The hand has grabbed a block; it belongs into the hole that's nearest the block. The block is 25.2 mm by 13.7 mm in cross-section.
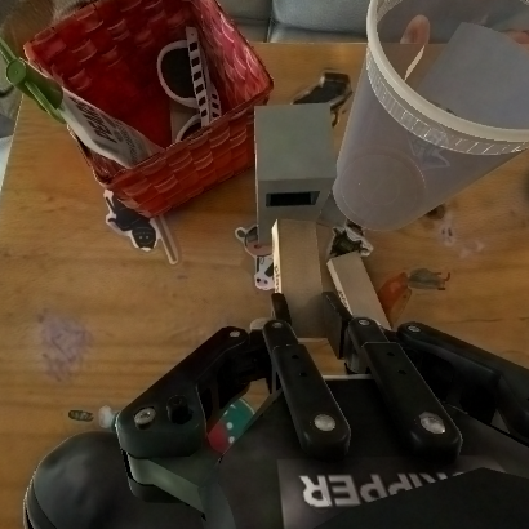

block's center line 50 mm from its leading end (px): [298, 298]
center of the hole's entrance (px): [291, 199]
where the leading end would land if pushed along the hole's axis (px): [292, 210]
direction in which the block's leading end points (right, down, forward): [-0.02, -0.94, 0.34]
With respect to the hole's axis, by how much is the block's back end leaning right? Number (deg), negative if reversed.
0
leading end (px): [292, 225]
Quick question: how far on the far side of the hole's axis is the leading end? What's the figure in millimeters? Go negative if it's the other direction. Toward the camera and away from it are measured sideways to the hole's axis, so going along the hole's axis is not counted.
+15
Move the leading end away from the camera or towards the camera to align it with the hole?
towards
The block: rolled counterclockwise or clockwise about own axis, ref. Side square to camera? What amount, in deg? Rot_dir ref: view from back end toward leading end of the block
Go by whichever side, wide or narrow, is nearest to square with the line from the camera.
clockwise, 20°
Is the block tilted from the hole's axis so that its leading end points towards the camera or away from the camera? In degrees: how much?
away, 8°
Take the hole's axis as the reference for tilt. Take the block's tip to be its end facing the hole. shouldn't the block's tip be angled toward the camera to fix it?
yes
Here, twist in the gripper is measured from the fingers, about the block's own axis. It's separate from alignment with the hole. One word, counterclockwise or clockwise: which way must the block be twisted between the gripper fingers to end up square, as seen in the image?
counterclockwise
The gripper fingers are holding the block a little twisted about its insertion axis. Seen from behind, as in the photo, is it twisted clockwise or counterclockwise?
Clockwise
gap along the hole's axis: 10 mm
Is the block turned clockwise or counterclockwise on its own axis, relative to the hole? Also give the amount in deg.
clockwise, 12°
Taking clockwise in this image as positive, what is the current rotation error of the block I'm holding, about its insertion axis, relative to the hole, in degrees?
+12°
